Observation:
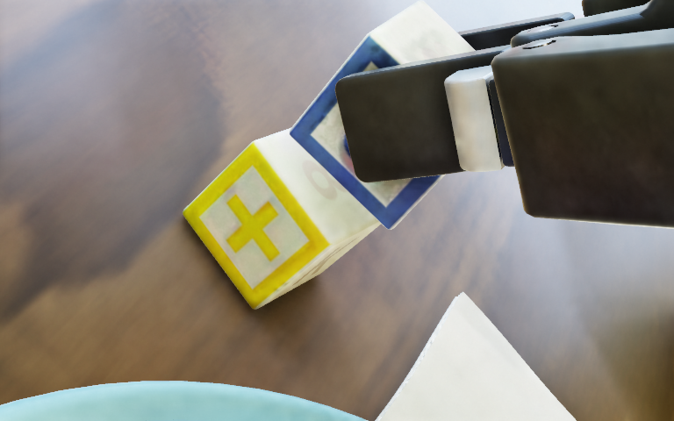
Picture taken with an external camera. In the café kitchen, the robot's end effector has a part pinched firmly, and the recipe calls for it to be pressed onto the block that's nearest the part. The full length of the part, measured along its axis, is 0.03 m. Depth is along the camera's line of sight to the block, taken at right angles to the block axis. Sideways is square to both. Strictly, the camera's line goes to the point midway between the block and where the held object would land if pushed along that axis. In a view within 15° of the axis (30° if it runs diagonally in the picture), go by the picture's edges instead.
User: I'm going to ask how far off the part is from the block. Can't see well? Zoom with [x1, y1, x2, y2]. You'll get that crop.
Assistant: [220, 10, 490, 280]
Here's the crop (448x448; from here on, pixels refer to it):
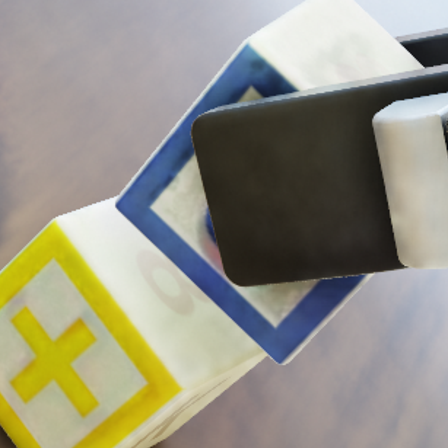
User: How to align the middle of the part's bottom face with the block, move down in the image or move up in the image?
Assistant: Up
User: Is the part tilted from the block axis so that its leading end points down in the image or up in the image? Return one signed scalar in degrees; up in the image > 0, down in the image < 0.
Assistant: -5.5
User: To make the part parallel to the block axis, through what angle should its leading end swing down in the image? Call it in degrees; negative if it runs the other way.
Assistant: -5.5
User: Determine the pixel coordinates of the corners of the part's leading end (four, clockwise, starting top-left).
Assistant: [106, 205], [204, 137], [361, 286], [279, 371]
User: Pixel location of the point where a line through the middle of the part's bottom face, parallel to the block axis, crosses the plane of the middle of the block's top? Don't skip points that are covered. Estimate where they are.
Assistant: [191, 291]
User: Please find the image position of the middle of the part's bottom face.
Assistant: [240, 248]
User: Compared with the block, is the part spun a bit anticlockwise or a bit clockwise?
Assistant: anticlockwise
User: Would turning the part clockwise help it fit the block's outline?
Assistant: Yes.
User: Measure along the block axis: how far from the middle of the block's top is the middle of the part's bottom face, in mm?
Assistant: 10.4 mm
